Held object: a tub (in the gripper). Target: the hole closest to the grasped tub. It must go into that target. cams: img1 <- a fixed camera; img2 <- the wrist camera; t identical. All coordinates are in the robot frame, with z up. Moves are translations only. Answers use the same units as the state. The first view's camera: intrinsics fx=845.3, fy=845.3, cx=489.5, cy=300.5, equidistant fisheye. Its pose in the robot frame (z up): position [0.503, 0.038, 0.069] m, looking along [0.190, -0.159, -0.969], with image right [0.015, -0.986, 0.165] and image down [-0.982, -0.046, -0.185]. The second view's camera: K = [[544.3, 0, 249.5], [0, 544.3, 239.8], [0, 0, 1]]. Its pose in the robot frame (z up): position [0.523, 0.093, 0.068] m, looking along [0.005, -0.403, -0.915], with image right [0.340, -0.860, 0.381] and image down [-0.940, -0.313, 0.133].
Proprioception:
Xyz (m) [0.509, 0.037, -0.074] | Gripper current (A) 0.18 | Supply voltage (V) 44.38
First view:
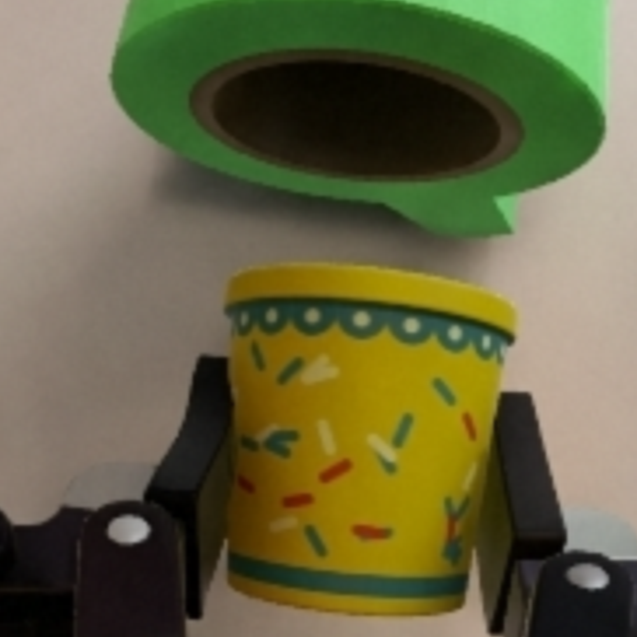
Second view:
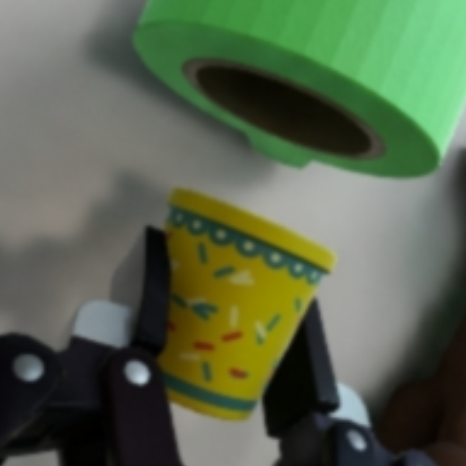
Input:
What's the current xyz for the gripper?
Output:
[0.509, 0.037, -0.074]
